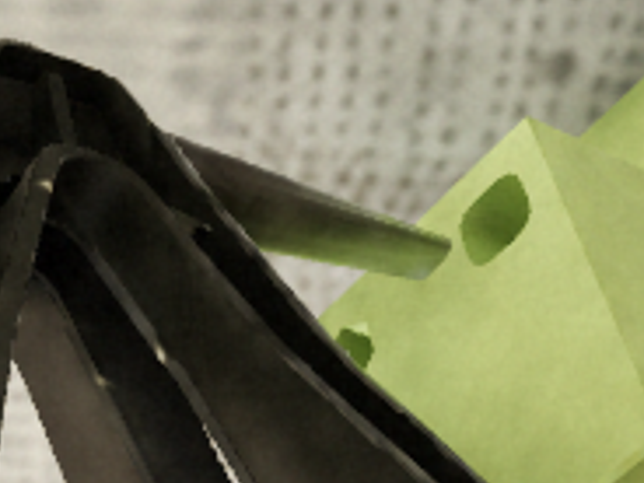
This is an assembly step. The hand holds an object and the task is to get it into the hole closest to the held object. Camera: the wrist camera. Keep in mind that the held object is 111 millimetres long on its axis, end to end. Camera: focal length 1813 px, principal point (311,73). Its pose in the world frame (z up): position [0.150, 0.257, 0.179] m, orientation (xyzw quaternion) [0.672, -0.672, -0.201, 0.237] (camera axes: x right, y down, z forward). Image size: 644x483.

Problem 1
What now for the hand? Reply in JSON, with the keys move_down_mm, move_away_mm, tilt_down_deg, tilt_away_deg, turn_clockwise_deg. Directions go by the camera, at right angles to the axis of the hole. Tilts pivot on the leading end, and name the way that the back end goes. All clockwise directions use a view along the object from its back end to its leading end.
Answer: {"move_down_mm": -5.5, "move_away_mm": -2.9, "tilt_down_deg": -4, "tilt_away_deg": 0, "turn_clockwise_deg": 0}

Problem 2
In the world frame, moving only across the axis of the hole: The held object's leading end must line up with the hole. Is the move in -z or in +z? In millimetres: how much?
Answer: 1 mm -z

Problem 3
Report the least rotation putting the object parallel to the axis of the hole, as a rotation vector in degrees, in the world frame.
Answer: [-1, 2, -4]

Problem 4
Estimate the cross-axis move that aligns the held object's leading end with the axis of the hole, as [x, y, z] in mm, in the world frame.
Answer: [5.0, -3.6, -0.9]

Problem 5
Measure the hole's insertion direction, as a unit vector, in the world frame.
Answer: [-0.59, -0.78, -0.21]
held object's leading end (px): (434,259)
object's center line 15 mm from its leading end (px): (306,223)
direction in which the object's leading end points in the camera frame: [0.79, 0.27, 0.55]
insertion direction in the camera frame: [0.76, 0.34, 0.56]
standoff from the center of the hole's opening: 2 mm
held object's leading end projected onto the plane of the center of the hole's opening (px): (453,267)
